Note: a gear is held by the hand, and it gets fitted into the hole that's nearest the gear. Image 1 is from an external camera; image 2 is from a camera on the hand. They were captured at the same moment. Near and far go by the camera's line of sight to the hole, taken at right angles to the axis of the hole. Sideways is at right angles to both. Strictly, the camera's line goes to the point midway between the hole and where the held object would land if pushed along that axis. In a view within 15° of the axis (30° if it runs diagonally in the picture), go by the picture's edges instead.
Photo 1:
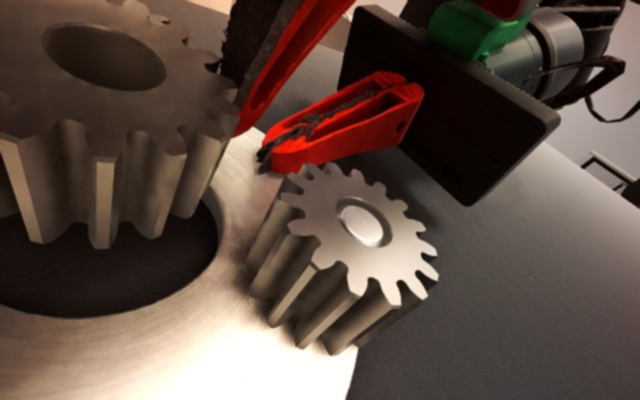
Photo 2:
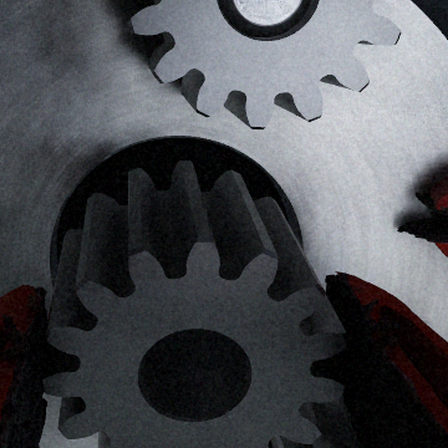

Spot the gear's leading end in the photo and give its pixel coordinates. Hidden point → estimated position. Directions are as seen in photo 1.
[106, 160]
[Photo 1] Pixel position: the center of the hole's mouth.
[116, 213]
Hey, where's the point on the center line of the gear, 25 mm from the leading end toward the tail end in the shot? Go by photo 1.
[110, 59]
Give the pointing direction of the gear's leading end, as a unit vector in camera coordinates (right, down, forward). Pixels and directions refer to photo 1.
[-0.52, 0.55, 0.65]
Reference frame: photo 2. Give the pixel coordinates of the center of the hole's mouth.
[176, 260]
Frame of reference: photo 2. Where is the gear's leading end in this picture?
[178, 269]
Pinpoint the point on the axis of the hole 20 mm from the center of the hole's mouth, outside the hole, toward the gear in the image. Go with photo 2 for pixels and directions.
[186, 308]
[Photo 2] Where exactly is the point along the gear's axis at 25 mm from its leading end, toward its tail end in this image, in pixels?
[194, 373]
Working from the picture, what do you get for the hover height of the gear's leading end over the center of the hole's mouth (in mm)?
13.3 mm
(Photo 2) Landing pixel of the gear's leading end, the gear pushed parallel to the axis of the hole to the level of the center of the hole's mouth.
[172, 241]
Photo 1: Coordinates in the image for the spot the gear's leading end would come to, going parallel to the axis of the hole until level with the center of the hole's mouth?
[107, 201]
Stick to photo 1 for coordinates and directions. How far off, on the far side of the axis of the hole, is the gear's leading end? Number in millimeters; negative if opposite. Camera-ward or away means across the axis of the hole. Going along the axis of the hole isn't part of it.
3.7
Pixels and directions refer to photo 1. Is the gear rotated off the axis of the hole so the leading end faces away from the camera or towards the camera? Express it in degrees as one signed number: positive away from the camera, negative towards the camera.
10
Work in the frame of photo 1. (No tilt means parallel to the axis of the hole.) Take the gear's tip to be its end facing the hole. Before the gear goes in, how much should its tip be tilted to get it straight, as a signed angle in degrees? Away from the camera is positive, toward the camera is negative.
-10°
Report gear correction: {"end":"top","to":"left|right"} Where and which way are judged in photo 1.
{"end":"top","to":"left"}
